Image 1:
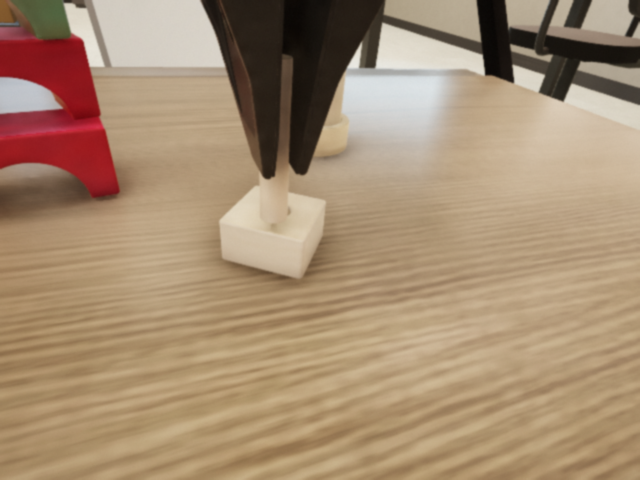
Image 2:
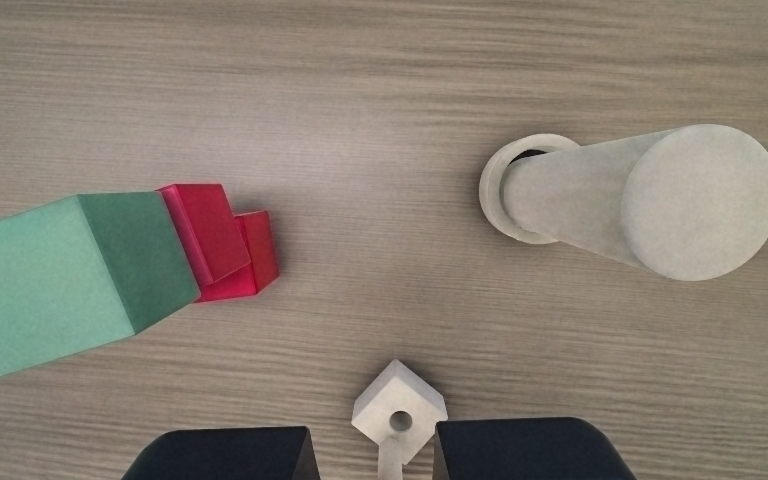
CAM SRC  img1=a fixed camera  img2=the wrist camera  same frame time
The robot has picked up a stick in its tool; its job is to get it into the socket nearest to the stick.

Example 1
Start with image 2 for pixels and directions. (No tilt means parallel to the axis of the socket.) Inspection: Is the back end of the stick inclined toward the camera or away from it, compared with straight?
The back end is inclined 2.4° toward the camera.
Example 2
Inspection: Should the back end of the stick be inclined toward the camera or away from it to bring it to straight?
The back end should be inclined 2.4° away from the camera.
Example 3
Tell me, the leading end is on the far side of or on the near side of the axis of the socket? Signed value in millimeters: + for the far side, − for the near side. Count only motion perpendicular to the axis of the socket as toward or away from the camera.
9.4
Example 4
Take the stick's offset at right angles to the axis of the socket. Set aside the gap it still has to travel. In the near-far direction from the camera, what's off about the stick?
It's too far from the camera.
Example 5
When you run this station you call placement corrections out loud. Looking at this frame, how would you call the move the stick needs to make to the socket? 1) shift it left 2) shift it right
2
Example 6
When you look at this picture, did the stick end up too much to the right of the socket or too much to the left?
left
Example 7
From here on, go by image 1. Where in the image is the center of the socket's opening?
(277, 209)
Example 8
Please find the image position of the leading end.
(273, 217)
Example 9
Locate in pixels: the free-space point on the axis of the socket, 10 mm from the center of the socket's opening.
(278, 184)
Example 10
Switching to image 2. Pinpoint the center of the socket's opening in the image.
(400, 422)
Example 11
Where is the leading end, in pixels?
(389, 448)
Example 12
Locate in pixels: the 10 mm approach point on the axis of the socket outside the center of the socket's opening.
(401, 437)
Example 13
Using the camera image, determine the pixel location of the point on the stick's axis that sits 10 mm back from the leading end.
(390, 464)
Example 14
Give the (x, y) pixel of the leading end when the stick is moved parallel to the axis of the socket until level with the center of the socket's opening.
(389, 442)
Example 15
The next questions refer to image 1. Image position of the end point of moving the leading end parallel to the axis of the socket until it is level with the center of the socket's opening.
(273, 225)
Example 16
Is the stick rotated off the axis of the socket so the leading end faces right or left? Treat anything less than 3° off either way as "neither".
neither
